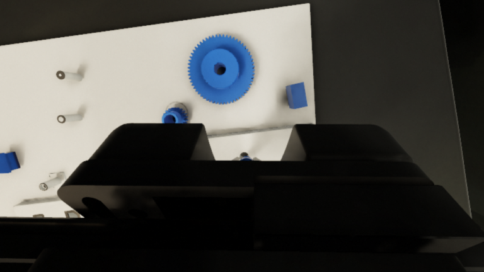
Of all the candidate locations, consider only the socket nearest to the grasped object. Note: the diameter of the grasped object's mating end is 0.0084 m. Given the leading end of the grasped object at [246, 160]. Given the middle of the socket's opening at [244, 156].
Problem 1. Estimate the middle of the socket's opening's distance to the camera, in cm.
18.3 cm
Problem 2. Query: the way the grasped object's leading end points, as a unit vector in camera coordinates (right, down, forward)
[0.03, -0.05, 1.00]
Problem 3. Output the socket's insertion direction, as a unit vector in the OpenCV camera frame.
[0.00, -0.19, 0.98]
